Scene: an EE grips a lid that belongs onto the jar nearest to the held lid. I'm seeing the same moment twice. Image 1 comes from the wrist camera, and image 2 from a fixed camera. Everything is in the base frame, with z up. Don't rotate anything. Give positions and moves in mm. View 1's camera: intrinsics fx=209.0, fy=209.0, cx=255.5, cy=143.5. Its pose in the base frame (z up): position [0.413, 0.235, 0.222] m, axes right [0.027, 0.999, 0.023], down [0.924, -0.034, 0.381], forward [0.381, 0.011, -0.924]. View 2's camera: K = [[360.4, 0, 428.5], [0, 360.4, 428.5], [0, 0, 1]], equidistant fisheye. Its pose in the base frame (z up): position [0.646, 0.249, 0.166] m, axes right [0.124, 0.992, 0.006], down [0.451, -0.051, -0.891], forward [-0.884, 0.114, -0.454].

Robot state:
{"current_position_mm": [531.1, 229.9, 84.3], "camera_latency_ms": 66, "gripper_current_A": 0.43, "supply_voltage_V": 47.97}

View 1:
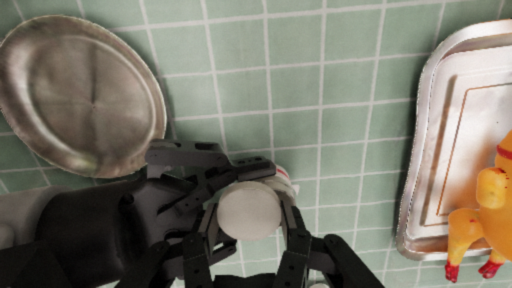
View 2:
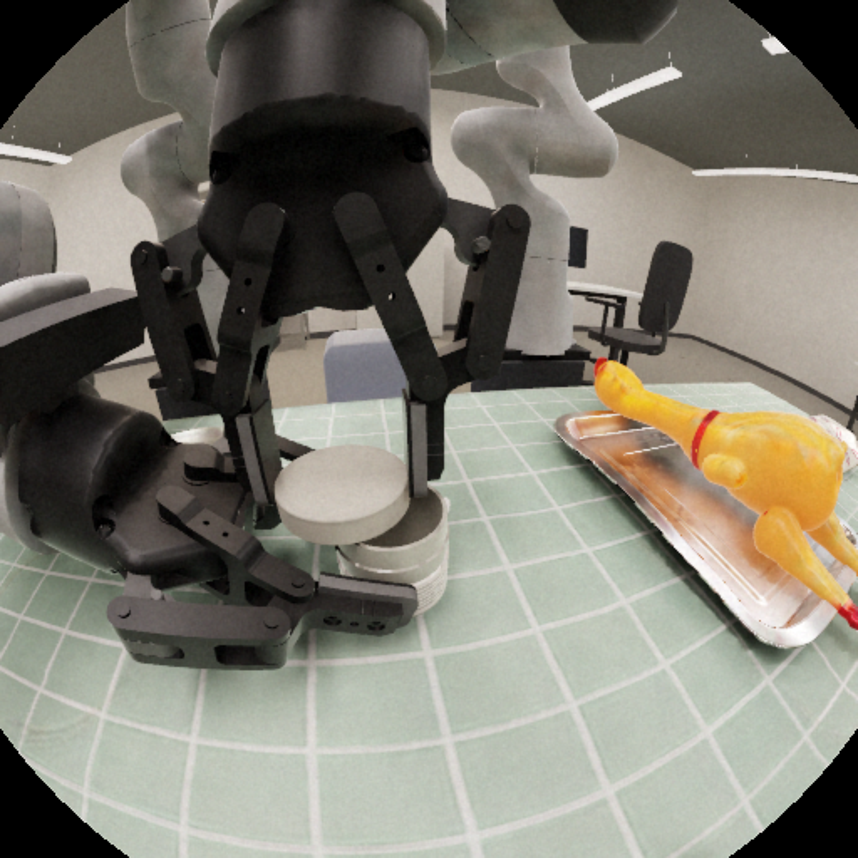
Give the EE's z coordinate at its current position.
84.3
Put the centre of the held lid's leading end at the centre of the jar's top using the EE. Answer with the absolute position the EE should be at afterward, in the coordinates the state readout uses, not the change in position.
[535.8, 248.0, 82.5]
